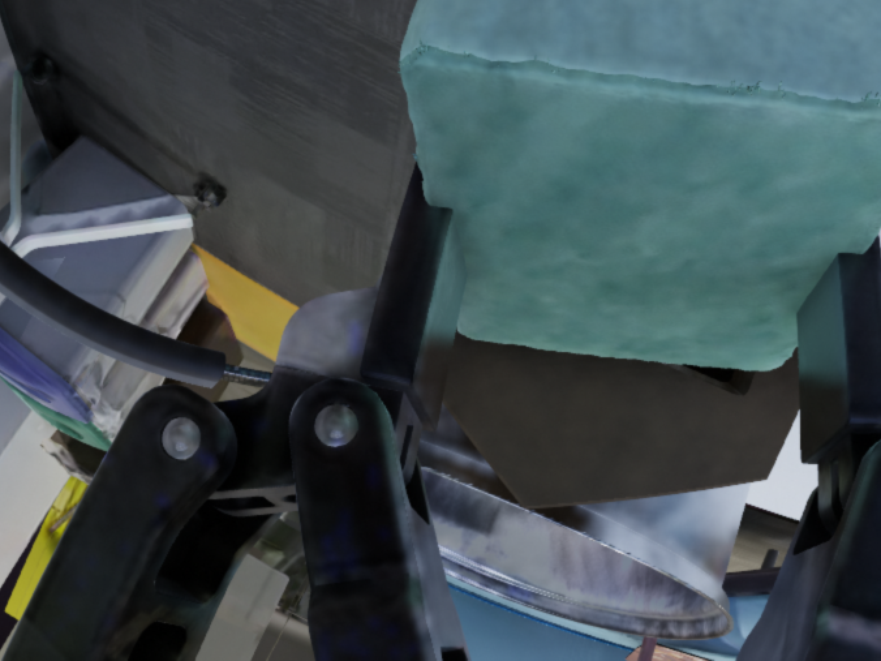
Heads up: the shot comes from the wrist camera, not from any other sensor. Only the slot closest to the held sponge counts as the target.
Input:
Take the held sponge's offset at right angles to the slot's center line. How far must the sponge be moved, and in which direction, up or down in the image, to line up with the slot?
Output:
4.4 mm up
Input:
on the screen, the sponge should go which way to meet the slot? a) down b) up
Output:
b
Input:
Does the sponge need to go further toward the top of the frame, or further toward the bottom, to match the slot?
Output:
Further toward the top
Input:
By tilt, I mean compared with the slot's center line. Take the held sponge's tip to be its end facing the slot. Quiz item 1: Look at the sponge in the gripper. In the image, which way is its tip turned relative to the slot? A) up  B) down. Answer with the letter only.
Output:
B
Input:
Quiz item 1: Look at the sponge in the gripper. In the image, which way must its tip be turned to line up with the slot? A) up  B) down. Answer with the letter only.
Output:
A
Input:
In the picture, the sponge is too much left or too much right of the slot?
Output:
Too much left
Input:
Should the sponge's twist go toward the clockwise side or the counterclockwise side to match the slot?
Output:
clockwise
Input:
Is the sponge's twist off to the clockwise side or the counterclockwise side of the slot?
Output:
counterclockwise
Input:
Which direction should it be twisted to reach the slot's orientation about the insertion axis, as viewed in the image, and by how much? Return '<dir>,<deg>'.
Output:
clockwise,18
